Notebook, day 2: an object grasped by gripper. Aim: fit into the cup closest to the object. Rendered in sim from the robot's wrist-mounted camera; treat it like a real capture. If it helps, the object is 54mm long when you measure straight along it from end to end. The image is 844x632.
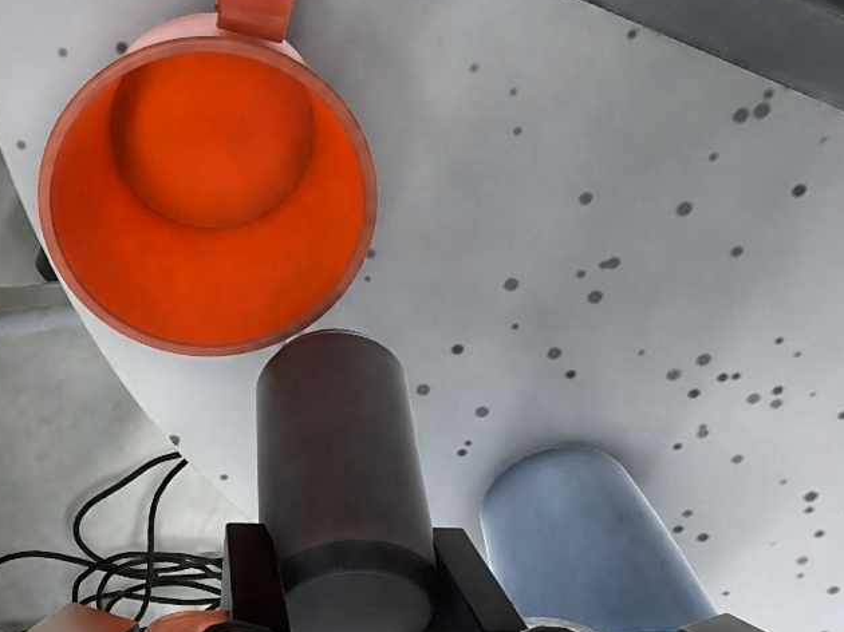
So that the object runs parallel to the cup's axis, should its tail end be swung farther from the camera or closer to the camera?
Closer
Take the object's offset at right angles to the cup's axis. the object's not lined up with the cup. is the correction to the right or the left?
to the left
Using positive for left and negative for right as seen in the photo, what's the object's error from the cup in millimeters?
-20 mm
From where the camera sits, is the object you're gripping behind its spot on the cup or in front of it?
Behind
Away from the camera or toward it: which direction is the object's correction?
Toward the camera.
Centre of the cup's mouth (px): (207, 214)
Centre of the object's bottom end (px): (329, 377)
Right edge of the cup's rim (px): (365, 202)
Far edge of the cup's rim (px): (220, 348)
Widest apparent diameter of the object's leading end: 134 px
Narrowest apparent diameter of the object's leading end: 99 px
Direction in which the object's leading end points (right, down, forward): [0.01, -0.72, 0.69]
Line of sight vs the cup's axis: 25°
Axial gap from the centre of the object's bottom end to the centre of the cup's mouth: 3 mm
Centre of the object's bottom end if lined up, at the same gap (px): (207, 222)
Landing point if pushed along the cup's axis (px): (328, 368)
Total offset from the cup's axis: 39 mm
